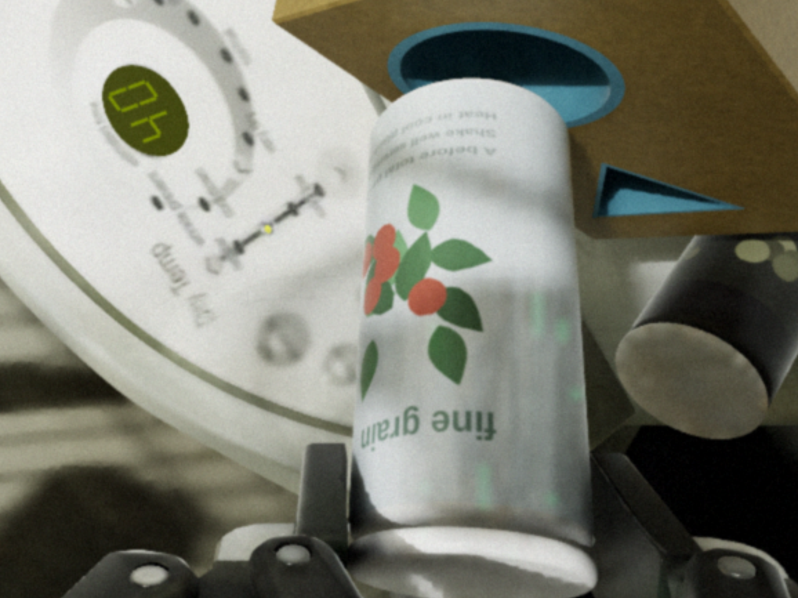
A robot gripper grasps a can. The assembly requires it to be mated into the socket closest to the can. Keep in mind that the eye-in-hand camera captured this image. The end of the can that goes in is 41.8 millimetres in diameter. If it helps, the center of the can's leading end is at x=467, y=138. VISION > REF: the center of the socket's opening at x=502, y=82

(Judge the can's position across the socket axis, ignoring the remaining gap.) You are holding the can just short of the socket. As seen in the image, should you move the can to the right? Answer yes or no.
Yes
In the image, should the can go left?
No
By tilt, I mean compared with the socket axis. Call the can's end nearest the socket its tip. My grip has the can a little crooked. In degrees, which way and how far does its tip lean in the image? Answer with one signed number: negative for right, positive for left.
8°
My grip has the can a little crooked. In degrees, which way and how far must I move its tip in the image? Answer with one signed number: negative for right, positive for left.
-8°
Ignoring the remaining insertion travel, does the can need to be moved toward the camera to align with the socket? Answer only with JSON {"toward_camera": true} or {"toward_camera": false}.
{"toward_camera": true}
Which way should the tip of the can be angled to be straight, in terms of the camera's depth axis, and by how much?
Toward the camera, 15°
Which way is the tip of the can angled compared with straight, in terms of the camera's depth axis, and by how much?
Away from the camera, 15°
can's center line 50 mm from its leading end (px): x=464, y=355
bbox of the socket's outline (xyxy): [400, 29, 610, 126]
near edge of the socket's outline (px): x=513, y=31
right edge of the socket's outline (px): x=609, y=97
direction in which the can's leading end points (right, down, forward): [0.09, -0.89, 0.45]
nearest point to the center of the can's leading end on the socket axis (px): x=493, y=134
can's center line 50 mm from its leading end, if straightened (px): x=425, y=369
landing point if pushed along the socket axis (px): x=476, y=88
